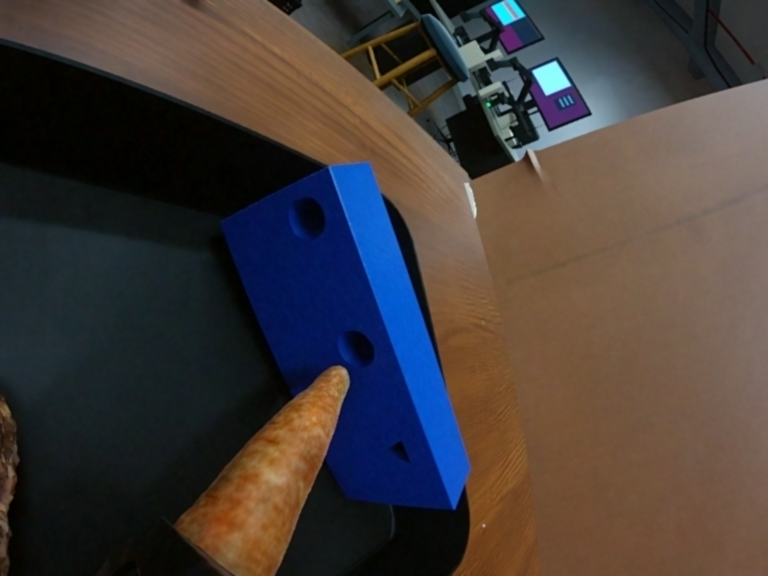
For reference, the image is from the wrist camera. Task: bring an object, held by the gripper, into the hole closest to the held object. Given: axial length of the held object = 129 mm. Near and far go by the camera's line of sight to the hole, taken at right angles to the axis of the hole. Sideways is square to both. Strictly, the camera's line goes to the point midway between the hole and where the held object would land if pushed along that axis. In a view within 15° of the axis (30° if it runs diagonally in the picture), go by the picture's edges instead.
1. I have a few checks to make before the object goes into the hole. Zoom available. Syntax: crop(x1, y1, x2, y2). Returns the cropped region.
crop(240, 280, 430, 470)
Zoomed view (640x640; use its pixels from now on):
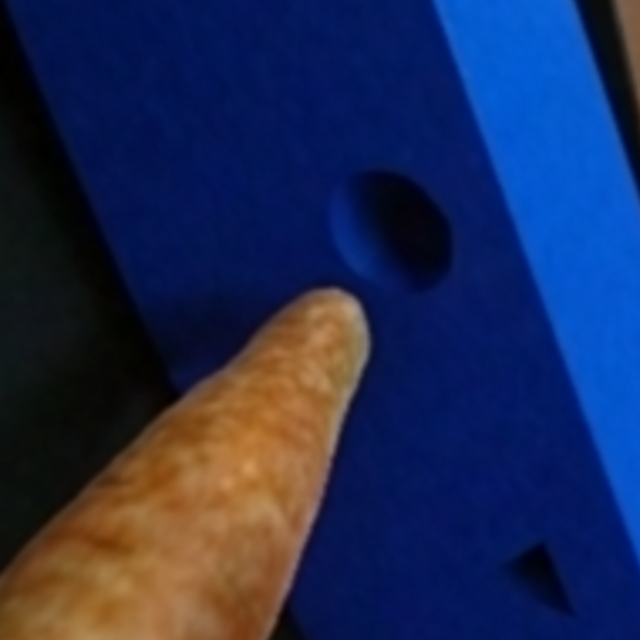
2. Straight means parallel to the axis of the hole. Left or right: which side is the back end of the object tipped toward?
Right
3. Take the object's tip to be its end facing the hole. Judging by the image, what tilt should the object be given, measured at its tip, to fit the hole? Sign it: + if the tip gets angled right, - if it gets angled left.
9.1°
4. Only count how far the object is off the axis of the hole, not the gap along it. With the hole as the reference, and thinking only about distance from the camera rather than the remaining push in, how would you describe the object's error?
Further from the camera than the target
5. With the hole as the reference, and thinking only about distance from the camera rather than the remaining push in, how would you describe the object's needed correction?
Closer to the camera
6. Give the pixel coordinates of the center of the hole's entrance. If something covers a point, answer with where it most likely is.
[389, 233]
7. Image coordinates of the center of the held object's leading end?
[343, 302]
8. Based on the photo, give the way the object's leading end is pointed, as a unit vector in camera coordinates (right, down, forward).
[0.29, -0.43, 0.86]
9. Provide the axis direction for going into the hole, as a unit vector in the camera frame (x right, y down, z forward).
[0.42, -0.34, 0.85]
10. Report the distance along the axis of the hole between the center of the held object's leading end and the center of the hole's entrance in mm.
4.3 mm
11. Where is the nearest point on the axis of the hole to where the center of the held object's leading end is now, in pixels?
[367, 254]
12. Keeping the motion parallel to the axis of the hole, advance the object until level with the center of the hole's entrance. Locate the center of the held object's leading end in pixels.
[365, 280]
